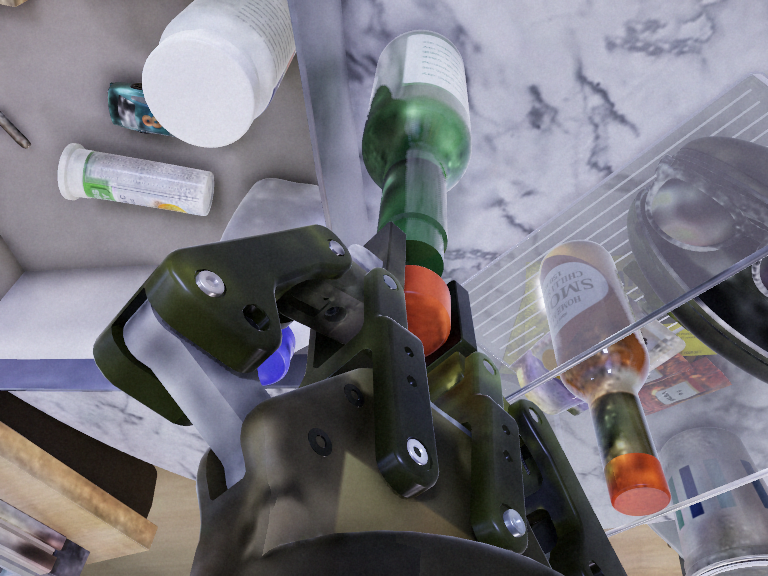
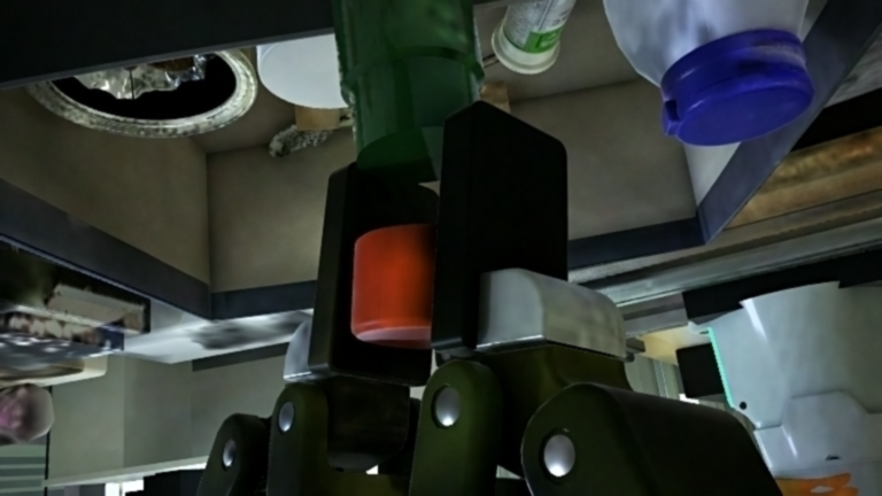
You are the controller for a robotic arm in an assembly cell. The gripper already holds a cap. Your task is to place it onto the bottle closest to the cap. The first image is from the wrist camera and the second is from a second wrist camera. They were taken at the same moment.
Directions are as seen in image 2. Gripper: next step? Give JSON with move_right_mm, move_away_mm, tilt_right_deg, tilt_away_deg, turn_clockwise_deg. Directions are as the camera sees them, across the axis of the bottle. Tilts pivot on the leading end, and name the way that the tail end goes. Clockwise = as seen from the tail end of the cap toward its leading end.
{"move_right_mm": -0.1, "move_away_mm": 0.4, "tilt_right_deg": 8, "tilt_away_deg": -2, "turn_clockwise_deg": 0}
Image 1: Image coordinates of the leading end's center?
[409, 299]
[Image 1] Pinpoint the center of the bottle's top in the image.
[410, 266]
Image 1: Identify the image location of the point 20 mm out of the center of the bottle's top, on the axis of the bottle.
[408, 306]
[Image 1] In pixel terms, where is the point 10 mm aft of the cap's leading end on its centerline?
[408, 317]
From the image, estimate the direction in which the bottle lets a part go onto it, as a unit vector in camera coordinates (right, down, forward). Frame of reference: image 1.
[0.06, -0.65, 0.75]
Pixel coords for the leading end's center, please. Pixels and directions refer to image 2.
[433, 246]
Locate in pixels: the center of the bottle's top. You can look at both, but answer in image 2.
[422, 157]
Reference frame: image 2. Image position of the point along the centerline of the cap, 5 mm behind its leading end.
[433, 276]
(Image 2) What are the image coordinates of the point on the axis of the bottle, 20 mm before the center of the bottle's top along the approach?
[435, 269]
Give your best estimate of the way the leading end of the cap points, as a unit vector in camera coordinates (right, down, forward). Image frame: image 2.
[0.02, -0.96, 0.27]
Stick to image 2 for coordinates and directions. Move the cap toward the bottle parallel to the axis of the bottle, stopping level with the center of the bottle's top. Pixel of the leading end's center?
[422, 156]
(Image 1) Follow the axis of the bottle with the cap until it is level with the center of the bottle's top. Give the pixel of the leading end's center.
[411, 267]
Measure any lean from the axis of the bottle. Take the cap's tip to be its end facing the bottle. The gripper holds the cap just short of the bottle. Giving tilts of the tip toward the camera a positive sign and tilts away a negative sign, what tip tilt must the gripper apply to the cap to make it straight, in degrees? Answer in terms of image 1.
+8°
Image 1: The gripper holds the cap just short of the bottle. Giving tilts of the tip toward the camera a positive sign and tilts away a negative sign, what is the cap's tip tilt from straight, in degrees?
-8°
